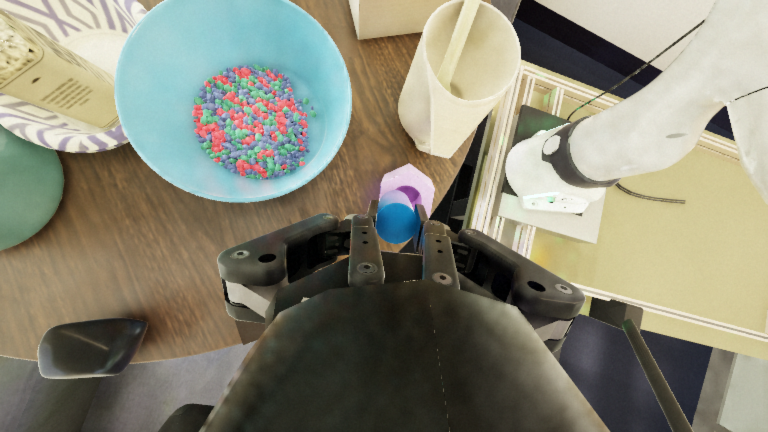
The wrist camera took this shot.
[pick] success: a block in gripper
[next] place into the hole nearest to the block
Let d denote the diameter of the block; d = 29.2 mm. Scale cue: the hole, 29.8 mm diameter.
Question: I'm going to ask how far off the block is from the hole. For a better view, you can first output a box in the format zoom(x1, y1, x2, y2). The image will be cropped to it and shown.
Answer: zoom(340, 170, 440, 270)
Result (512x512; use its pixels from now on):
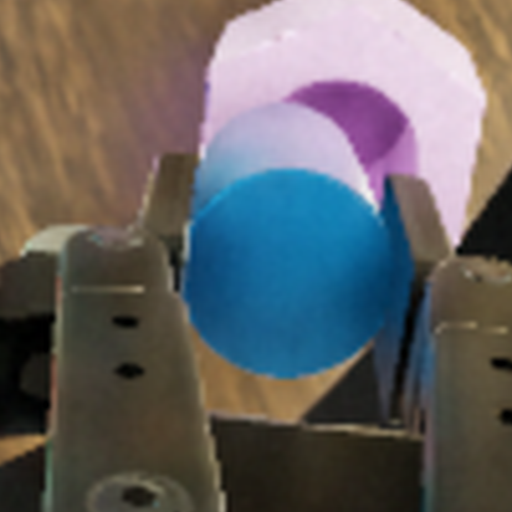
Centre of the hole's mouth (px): [336, 159]
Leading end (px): [278, 181]
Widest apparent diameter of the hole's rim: 164 px
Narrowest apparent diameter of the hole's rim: 154 px
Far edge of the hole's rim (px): [327, 234]
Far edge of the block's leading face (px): [271, 258]
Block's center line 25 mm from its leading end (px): [281, 214]
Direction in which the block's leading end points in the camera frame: [0.03, -0.26, 0.97]

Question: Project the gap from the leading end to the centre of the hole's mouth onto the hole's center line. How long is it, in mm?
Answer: Can't tell exactly from this far: roughly 0 to 14 mm. A closer look would settle it.
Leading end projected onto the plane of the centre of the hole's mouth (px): [279, 175]

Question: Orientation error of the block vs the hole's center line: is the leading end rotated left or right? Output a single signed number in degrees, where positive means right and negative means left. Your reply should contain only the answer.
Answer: -4

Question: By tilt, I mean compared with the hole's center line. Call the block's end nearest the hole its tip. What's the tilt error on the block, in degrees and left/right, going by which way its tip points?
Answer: 4° left

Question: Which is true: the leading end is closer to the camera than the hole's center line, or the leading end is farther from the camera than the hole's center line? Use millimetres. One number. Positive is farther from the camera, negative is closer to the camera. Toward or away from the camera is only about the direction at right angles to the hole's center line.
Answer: 4.3

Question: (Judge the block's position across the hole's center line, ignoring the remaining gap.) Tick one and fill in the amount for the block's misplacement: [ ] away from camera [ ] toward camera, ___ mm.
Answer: Away from camera, 4.3 mm

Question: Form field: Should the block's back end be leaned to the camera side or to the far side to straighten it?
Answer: The back end should be leaned 8° to the far side.
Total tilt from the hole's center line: 8°
